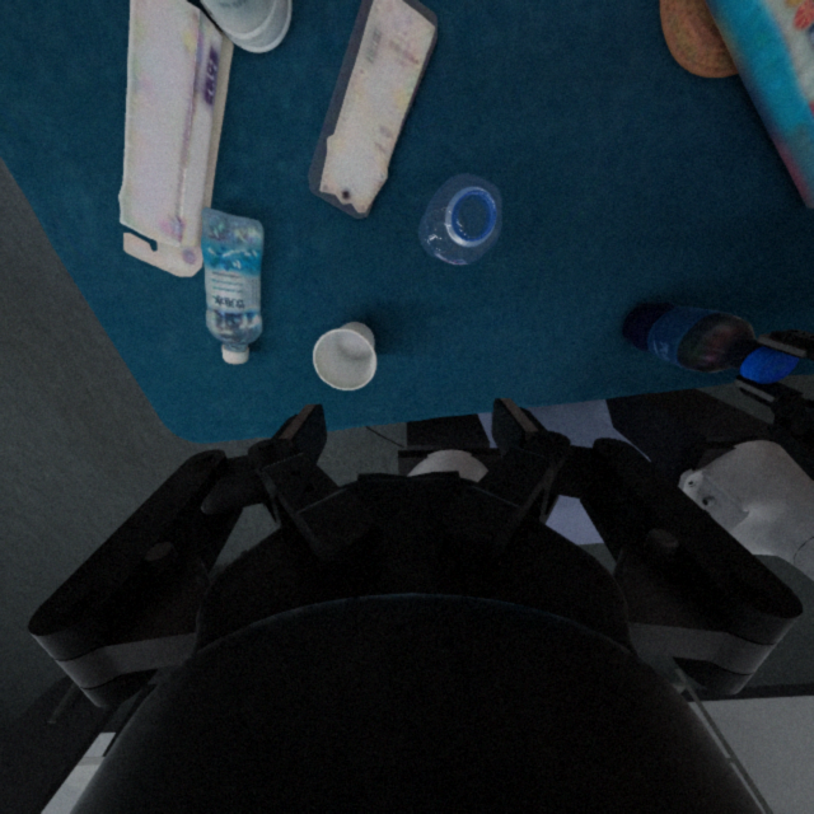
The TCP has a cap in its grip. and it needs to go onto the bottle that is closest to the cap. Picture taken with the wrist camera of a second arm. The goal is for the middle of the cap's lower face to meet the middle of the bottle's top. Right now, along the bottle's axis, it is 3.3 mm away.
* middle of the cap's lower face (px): (761, 360)
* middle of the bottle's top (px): (756, 357)
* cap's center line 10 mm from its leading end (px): (773, 365)
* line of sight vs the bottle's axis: 52°
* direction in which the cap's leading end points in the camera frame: [-0.03, -0.54, 0.84]
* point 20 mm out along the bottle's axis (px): (780, 365)
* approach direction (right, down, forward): [-0.01, -0.47, 0.88]
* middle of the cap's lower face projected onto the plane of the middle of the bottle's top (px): (757, 359)
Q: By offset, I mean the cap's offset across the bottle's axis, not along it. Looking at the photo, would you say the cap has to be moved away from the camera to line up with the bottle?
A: No
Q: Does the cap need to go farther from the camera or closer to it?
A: Closer to the camera, by 2.9 mm.
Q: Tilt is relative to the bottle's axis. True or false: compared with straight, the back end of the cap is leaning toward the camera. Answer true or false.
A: false
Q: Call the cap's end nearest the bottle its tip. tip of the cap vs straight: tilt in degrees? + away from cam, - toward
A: -3°
